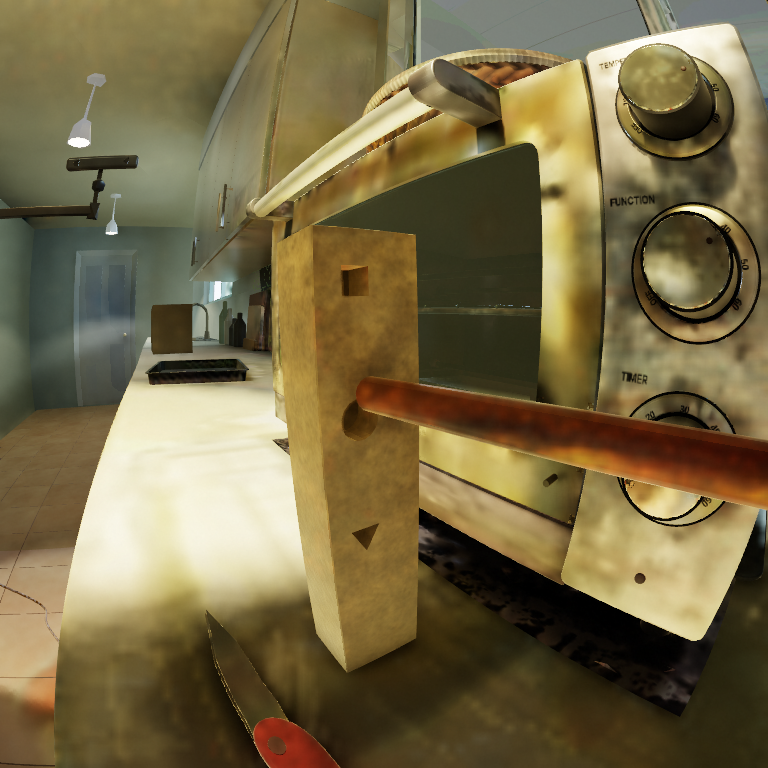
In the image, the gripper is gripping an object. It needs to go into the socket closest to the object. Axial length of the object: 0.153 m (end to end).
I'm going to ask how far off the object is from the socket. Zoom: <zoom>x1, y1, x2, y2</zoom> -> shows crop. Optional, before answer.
<zoom>320, 300, 490, 470</zoom>
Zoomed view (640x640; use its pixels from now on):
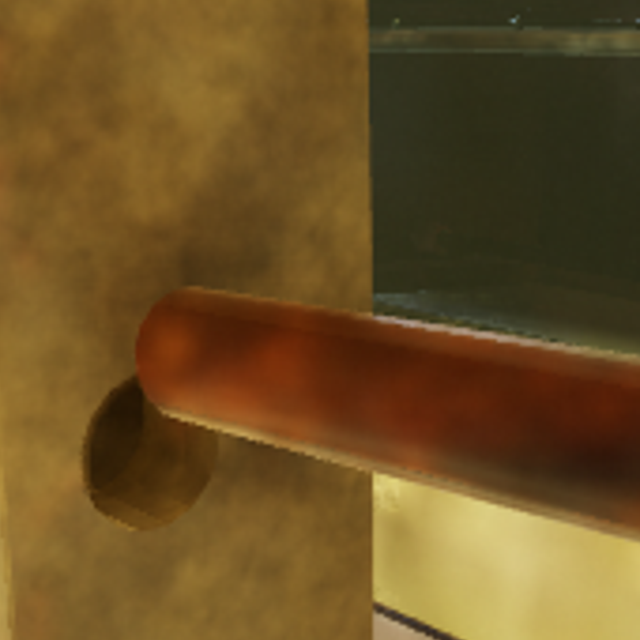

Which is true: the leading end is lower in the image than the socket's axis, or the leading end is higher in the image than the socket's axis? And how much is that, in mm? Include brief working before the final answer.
Leading end at (174, 348), socket at (151, 451)
Gap along the axis ≈ 6.1 mm
Pushed straight in, it lands at (130, 335)
Its miss has a component of 101.8 px toward the top of the picture
Scale that way ≈ 13.43 px/mm
Offset = 101.8 / 13.43 = 7.6 mm
Answer: higher, 7.6 mm

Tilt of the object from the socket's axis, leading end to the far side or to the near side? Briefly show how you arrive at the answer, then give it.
If it were straight, the object would be seen about 34° from end-on
It's seen about 36° from end-on
Its back end leans 36 - 34 = 2° to the far side, so its leading end points to the near side
Answer: near side

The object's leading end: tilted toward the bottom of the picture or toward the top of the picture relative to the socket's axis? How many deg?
down, 3°

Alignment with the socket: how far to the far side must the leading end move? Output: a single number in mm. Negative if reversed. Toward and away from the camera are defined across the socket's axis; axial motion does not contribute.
5.3
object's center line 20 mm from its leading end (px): (369, 387)
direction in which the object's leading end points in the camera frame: [-0.61, -0.10, 0.78]
